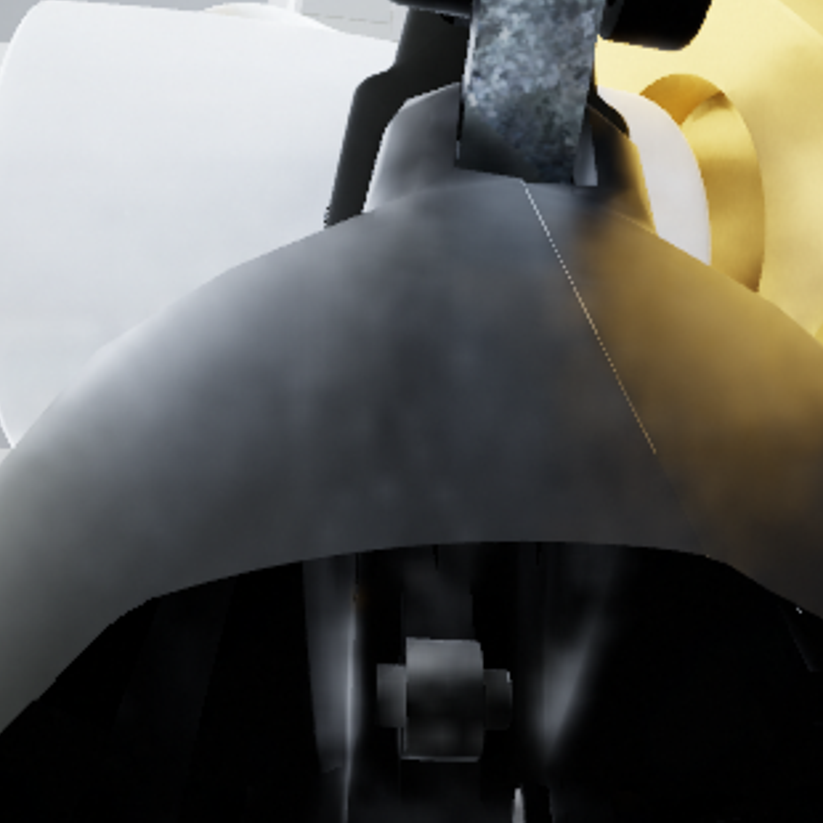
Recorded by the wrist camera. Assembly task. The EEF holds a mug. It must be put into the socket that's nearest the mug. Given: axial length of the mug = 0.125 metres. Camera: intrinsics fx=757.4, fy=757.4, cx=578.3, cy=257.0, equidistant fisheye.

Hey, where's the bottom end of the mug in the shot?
[620, 246]

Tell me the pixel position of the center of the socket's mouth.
[661, 233]

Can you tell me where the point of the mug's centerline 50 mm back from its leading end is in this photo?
[408, 240]

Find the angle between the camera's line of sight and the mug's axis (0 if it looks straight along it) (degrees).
58.7°

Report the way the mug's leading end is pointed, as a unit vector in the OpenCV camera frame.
[0.88, 0.02, 0.47]

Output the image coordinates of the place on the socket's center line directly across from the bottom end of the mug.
[629, 231]

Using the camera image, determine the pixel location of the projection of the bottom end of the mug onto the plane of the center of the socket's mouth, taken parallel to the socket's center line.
[652, 248]

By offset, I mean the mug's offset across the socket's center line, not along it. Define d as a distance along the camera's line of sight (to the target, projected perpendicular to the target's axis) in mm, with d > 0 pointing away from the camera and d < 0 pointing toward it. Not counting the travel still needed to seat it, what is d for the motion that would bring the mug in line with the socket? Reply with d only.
-4

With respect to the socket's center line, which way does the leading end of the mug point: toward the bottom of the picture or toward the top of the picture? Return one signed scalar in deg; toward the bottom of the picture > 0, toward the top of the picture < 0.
-1.4

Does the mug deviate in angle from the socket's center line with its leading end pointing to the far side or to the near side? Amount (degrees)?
far side, 2.6°

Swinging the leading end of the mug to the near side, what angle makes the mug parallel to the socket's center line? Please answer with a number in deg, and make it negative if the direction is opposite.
2.6

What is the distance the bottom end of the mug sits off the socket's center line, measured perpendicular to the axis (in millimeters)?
5 mm
